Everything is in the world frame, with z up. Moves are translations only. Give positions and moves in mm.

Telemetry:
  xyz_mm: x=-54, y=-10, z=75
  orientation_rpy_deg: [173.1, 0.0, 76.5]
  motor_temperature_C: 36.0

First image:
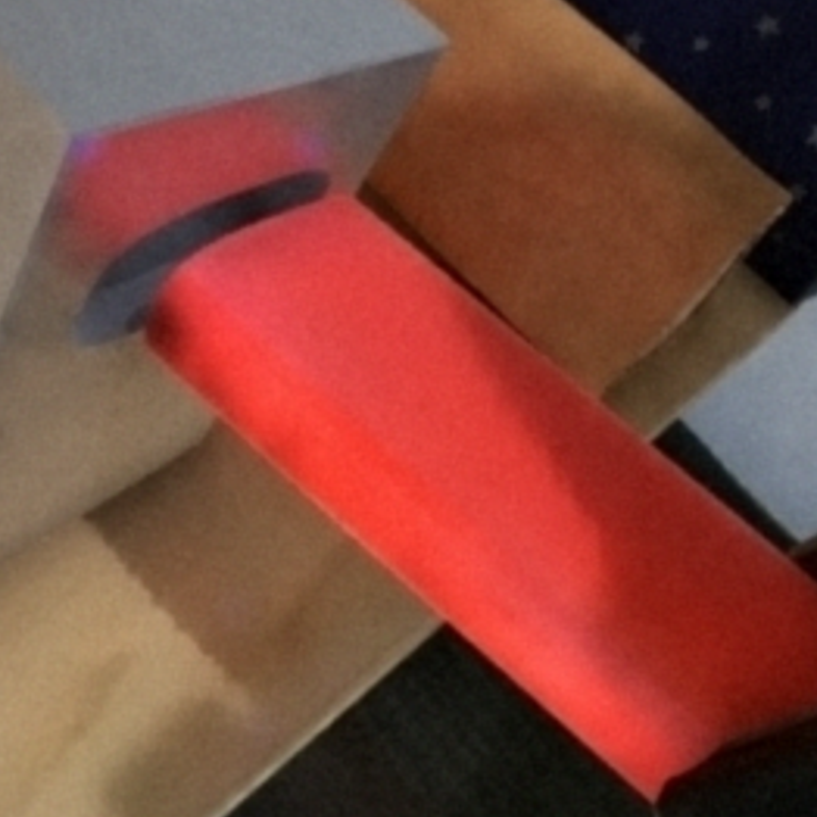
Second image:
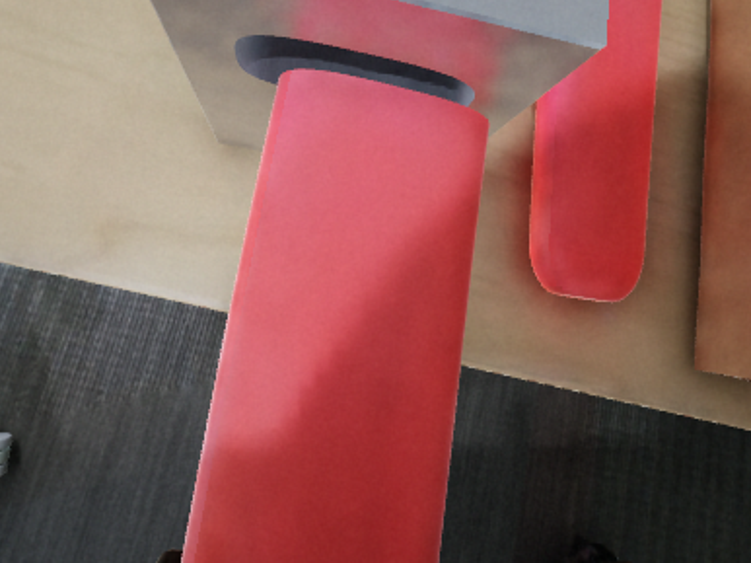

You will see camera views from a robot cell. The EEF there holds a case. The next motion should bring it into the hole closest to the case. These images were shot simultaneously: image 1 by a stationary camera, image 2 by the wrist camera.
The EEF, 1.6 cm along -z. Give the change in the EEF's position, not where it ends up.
x=0, y=0, z=-16
